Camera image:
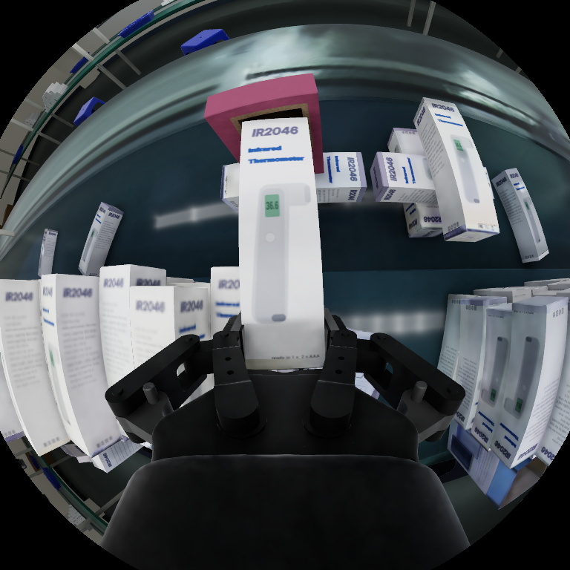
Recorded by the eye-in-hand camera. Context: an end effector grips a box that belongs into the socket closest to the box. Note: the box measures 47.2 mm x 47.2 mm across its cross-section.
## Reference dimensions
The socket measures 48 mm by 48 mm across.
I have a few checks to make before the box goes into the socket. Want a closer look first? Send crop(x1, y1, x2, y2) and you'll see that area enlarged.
crop(140, 70, 420, 350)
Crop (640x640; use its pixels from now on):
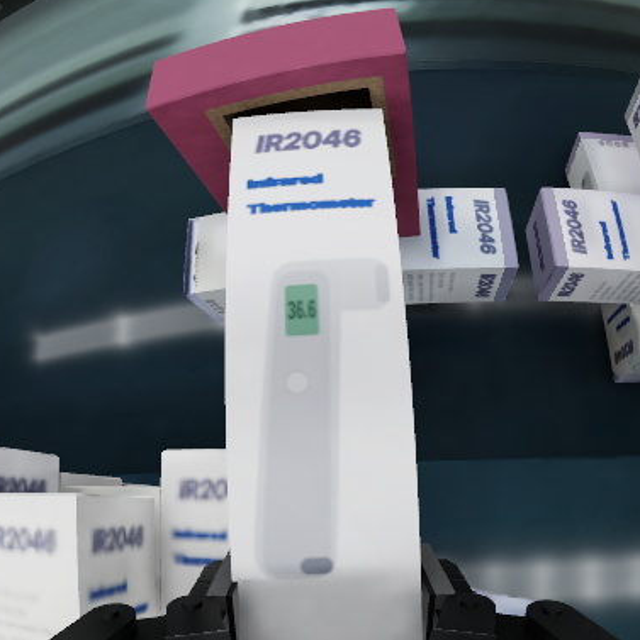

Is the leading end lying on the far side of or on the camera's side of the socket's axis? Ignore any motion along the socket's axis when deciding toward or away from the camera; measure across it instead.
Far side

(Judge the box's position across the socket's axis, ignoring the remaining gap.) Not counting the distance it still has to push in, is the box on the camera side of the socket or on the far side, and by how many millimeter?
On the far side, 2 mm.

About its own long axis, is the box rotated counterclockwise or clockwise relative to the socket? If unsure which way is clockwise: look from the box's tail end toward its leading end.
Clockwise

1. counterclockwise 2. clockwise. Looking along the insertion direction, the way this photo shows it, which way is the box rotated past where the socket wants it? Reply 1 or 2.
2

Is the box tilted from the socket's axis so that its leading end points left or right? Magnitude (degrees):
Right, 1°

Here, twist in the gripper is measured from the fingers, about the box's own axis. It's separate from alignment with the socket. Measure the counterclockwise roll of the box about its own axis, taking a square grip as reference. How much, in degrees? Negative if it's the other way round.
1

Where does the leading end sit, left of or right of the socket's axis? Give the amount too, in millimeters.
0 mm

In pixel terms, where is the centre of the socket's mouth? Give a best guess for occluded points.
[310, 143]

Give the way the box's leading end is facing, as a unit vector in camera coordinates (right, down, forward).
[-0.04, -1.00, 0.03]

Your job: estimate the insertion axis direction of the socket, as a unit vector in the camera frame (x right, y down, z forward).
[-0.06, -1.00, 0.04]

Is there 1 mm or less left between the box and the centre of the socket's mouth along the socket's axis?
No

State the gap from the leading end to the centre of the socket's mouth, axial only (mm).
3 mm

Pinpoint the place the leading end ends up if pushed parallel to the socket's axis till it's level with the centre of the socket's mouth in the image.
[311, 146]

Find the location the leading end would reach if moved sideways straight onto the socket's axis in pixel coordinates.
[310, 149]

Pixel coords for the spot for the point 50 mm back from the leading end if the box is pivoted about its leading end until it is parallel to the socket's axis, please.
[318, 269]

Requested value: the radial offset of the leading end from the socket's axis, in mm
2 mm
